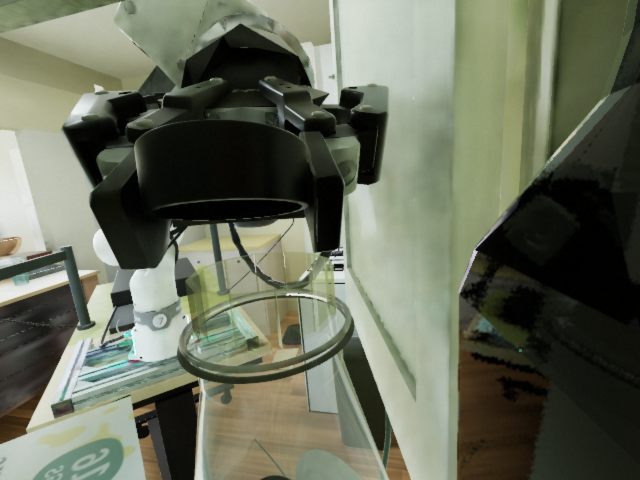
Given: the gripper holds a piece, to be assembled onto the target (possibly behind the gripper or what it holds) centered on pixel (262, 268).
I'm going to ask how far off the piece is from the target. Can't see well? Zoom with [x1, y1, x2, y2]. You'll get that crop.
[90, 40, 400, 350]
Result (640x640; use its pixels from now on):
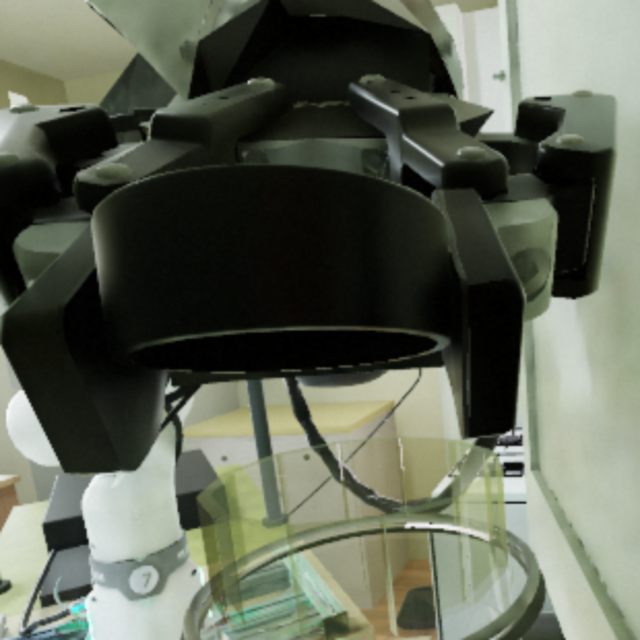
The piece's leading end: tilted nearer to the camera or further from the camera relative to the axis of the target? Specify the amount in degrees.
nearer, 11.7°
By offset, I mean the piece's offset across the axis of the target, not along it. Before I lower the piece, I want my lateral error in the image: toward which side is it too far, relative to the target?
The left.
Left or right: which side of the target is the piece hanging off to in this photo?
left
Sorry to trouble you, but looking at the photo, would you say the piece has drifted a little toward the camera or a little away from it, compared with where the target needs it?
away
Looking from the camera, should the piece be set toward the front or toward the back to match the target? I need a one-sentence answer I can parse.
It should be set toward the front.
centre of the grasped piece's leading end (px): [293, 356]
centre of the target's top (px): [355, 470]
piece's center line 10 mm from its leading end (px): [287, 273]
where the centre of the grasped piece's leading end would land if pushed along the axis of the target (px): [307, 459]
